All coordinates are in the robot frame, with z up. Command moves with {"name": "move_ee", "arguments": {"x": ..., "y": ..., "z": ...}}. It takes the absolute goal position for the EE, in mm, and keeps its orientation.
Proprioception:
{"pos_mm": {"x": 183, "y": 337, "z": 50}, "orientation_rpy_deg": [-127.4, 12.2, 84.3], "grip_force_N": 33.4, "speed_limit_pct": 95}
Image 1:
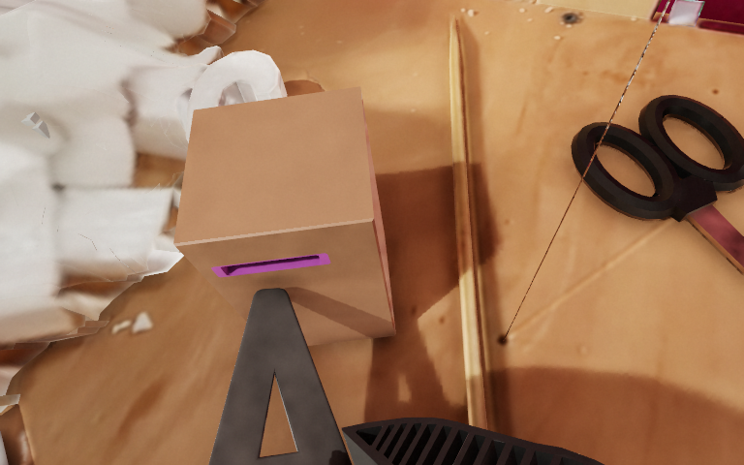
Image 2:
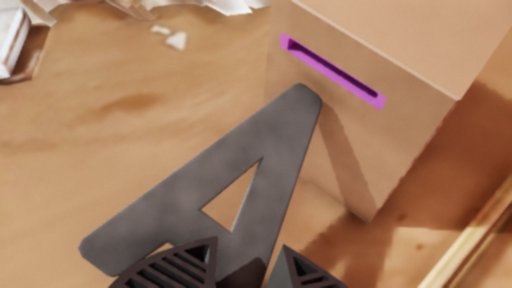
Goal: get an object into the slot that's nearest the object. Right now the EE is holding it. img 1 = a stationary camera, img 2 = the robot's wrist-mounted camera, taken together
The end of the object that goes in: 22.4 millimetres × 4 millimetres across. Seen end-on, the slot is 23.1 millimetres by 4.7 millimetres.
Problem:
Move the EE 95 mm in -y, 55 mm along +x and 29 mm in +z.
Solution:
{"name": "move_ee", "arguments": {"x": 238, "y": 242, "z": 79}}
